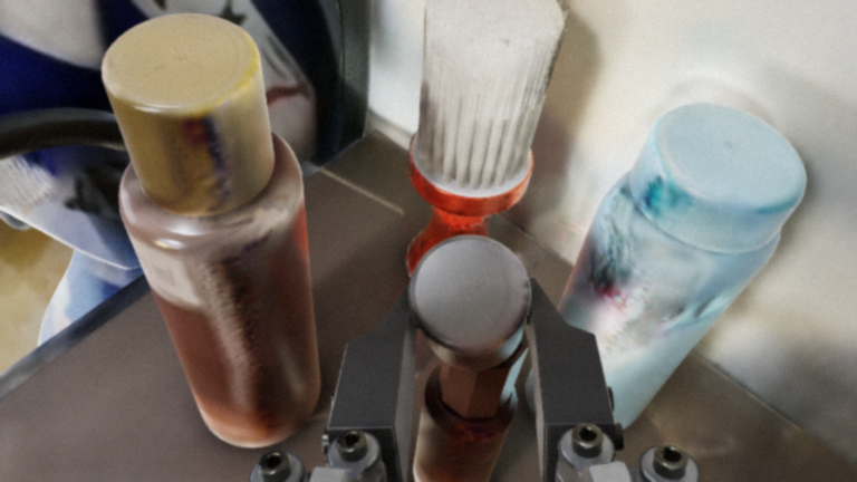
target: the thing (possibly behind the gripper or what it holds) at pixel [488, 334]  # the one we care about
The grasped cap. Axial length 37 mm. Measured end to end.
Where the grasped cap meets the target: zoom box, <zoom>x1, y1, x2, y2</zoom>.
<zoom>350, 150, 610, 410</zoom>
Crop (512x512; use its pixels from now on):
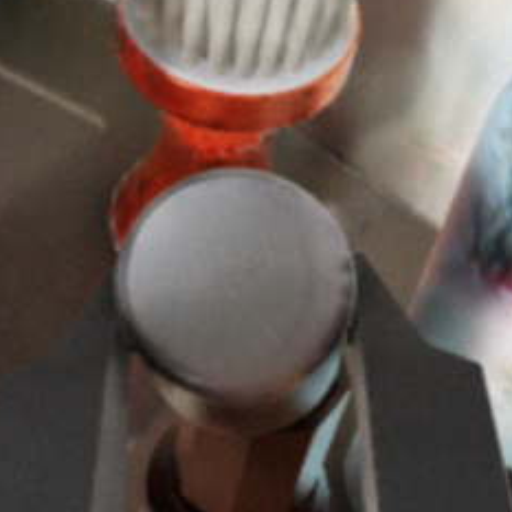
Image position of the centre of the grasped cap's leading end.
(241,337)
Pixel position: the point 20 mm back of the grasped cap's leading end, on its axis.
(235,307)
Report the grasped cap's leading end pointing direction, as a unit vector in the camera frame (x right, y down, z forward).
[0.10, 0.31, 0.95]
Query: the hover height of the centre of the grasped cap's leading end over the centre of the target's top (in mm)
6 mm
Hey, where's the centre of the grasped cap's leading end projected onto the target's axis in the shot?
(278,344)
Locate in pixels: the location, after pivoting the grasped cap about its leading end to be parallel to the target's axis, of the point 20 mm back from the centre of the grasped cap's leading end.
(260,259)
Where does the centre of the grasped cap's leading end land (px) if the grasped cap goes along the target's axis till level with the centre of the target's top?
(237,357)
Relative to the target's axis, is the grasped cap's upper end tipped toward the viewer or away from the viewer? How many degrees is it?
toward, 22°
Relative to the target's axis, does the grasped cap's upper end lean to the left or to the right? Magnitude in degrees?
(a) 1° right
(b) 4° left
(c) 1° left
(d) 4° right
b
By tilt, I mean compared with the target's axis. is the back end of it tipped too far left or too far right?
left
